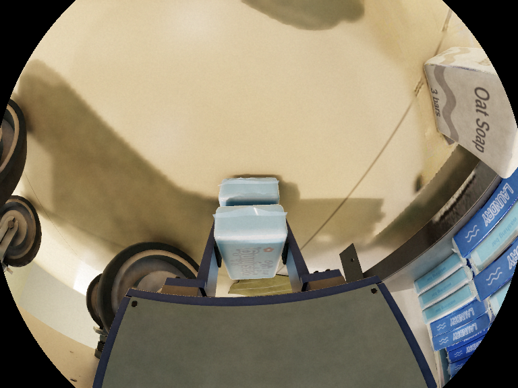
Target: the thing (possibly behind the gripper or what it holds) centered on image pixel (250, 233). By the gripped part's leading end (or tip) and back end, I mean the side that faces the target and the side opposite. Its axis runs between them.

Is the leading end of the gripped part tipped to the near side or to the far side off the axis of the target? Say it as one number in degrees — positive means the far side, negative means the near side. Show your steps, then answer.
Leading end at (250, 236)
20 mm back along its center line: (251, 255)
If it were straight, that would be at (249, 254)
The difference has a component of 0.8 px to the far side
At about 0.53 px/mm, that's 0.8 / 0.53 = 1.5 mm
Its back end leans asin(1.5 / 20) = 4° that way, so its leading end points to the near side
=> -4

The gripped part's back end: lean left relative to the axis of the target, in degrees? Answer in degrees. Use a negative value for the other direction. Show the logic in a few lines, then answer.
Leading end at (250, 236)
20 mm back along its center line: (251, 255)
If it were straight, that would be at (249, 254)
The difference has a component of 1.6 px right
At about 1.13 px/mm, that's 1.6 / 1.13 = 1.4 mm
Its back end leans asin(1.4 / 20) = 4° that way, so its leading end points left
=> -4

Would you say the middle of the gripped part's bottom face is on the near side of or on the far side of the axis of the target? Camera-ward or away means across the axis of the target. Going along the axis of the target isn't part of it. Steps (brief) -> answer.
Leading end at (250, 236), target at (250, 233)
Gap along the axis ≈ 5.8 mm
Pushed straight on, it lands at (250, 231)
Its miss has a component of 1.8 px to the near side
Scale that way ≈ 0.6 px/mm
Offset = 1.8 / 0.6 = 3.0 mm
=> Near side

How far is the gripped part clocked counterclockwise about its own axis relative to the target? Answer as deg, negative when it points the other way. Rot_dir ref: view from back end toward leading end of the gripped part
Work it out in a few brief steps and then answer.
Across its leading end, its midline runs from (225, 236) to (275, 234)
Matched to the target, that would run from (225, 237) to (275, 234)
So it's rolled about 2° clockwise
=> -2

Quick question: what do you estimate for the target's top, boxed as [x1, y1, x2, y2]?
[218, 198, 278, 255]

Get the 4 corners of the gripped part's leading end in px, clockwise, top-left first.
(217, 205), (281, 202), (272, 255), (230, 257)

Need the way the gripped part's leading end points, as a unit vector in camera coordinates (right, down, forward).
[-0.07, -0.72, 0.69]

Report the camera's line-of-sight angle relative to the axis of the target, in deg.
54
